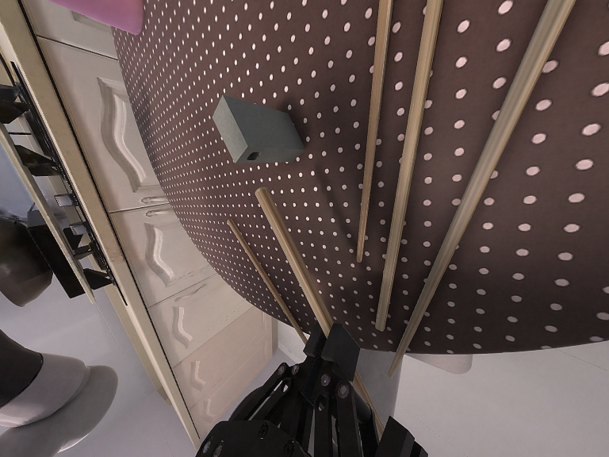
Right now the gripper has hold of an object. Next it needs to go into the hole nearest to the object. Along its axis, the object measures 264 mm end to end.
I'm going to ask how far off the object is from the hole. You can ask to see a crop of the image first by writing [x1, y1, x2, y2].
[190, 120, 310, 240]
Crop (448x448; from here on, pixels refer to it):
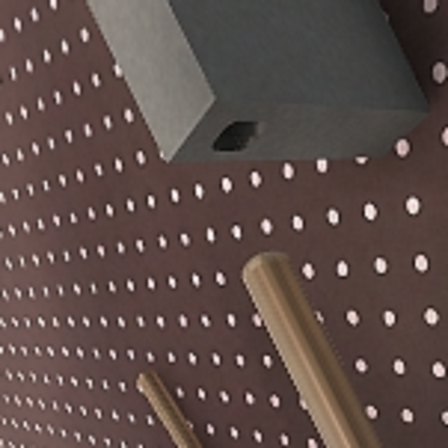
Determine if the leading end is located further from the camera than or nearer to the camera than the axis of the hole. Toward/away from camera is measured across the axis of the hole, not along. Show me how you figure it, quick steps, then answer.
Leading end at (261, 258), hole at (239, 136)
Gap along the axis ≈ 21.8 mm
Pushed straight in, it lands at (197, 128)
Its miss has a component of 23.9 px nearer to the camera
Scale that way ≈ 3.14 px/mm
Offset = 23.9 / 3.14 = 7.6 mm
=> Nearer
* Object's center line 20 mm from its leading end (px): (319, 376)
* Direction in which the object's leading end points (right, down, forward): [-0.44, -0.90, 0.00]
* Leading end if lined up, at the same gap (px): (298, 256)
